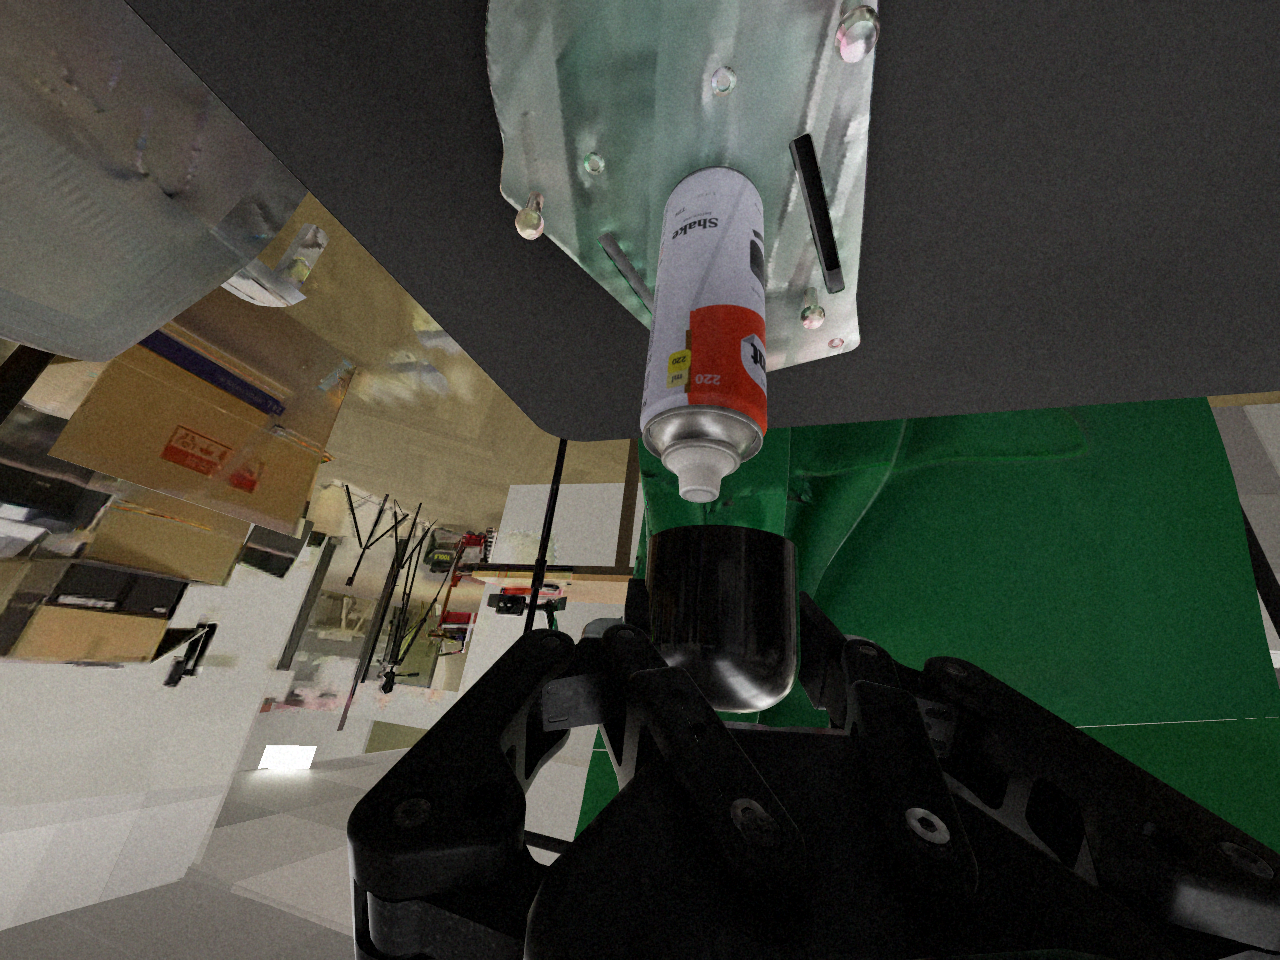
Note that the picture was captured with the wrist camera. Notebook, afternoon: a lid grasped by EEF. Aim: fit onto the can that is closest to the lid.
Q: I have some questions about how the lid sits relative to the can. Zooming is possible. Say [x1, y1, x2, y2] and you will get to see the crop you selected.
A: [530, 420, 830, 720]
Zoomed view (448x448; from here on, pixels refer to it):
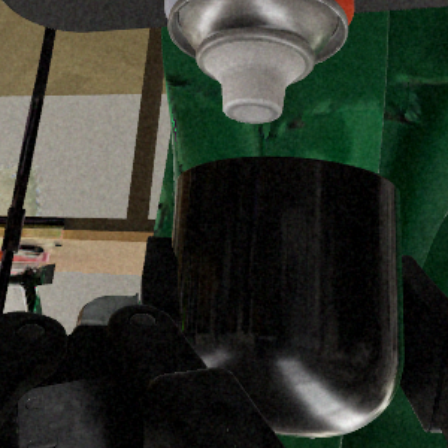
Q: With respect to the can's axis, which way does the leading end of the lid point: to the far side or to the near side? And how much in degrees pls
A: 0 deg
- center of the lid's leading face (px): (284, 191)
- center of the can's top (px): (252, 113)
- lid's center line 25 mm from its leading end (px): (281, 297)
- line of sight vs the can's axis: 68 deg
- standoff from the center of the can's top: 21.5 mm
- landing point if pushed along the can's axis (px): (286, 111)
